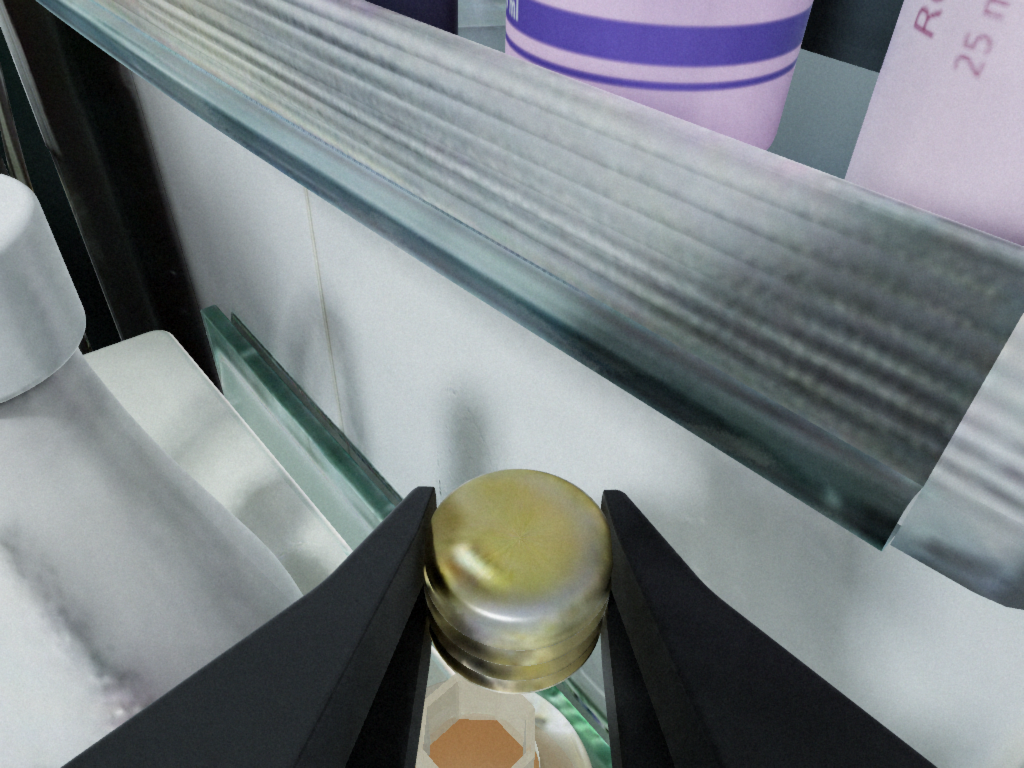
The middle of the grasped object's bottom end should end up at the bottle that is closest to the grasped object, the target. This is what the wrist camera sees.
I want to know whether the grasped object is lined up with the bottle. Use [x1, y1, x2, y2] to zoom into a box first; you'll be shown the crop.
[330, 430, 660, 760]
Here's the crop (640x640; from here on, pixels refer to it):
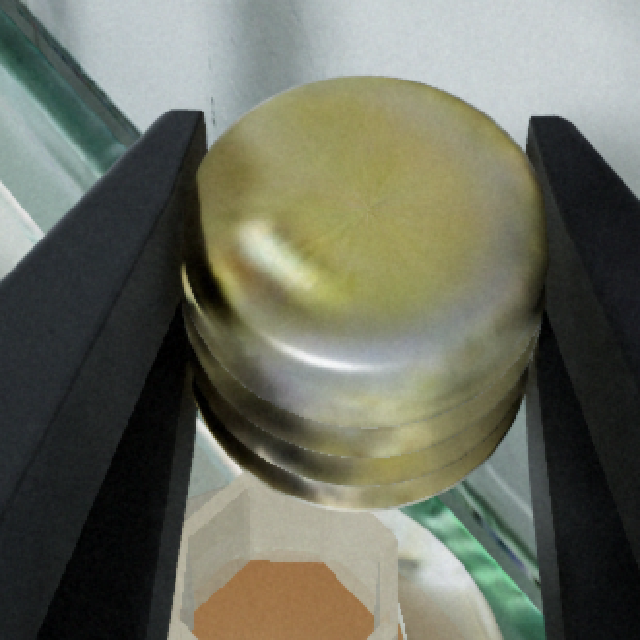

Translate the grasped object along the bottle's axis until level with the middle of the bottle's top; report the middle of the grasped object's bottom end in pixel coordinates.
[347, 514]

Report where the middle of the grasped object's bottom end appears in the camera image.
[358, 342]

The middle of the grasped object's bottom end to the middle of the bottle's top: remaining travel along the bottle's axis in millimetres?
26.7 mm

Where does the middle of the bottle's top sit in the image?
[282, 580]

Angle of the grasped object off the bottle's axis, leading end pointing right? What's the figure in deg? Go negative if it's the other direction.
1

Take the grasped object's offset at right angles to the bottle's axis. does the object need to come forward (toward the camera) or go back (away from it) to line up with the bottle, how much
forward, 6.0 mm

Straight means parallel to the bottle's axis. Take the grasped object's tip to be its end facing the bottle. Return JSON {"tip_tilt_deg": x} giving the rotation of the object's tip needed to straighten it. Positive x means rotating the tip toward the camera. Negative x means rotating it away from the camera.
{"tip_tilt_deg": 4}

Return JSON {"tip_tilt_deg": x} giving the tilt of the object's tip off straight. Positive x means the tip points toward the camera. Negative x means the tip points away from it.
{"tip_tilt_deg": -4}
